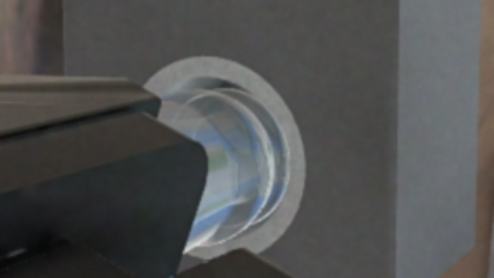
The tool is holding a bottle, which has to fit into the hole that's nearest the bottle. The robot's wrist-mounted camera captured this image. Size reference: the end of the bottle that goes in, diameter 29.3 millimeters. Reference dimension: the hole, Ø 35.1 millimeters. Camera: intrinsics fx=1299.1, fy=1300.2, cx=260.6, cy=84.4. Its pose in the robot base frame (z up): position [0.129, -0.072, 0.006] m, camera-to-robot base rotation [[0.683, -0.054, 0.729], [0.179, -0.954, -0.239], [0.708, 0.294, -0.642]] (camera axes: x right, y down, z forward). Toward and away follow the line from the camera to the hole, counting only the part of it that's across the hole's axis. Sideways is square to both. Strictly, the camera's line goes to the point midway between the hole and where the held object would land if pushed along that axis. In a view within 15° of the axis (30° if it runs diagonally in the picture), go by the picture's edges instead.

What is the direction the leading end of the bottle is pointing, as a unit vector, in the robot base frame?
[0.98, -0.01, -0.21]
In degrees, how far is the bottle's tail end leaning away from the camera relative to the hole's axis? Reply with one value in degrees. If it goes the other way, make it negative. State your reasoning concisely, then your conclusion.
Leading end at (235, 156)
10 mm back along its center line: (207, 164)
If it were straight, that would be at (210, 165)
The difference has a component of 2.9 px away from the camera
At about 4.54 px/mm, that's 2.9 / 4.54 = 0.6 mm
Its tail end leans asin(0.6 / 10) = 3° that way, so its leading end points toward the camera
Answer: 3
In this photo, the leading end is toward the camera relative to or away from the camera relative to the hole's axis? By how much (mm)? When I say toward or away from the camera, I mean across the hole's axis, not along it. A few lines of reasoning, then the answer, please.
Leading end at (235, 156), hole at (210, 159)
Gap along the axis ≈ 13.7 mm
Pushed straight in, it lands at (266, 143)
Its miss has a component of 57.7 px toward the camera
Scale that way ≈ 4.19 px/mm
Offset = 57.7 / 4.19 = 13.8 mm
Answer: 13.8 mm toward
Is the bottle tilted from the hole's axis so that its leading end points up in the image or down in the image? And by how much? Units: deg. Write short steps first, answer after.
Leading end at (235, 156)
10 mm back along its center line: (207, 164)
If it were straight, that would be at (210, 165)
The difference has a component of 3.0 px up in the image
At about 5.3 px/mm, that's 3.0 / 5.3 = 0.6 mm
Its tail end leans asin(0.6 / 10) = 3° that way, so its leading end points down in the image
Answer: 3° down
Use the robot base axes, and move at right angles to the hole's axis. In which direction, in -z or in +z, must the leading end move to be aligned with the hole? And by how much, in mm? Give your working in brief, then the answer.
Move down in the image ≈ -1.1 mm, along [0.17, -0.81, 0.56]
Move away from the camera ≈ 13.8 mm, along [-0.24, -0.59, -0.77]
z: -1.1 × 0.56 + 13.8 × -0.77 = -11.2 mm
Answer: 11.2 mm -z
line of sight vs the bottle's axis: 34°
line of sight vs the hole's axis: 31°
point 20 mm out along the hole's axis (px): (161, 179)
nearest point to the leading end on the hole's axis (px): (177, 172)
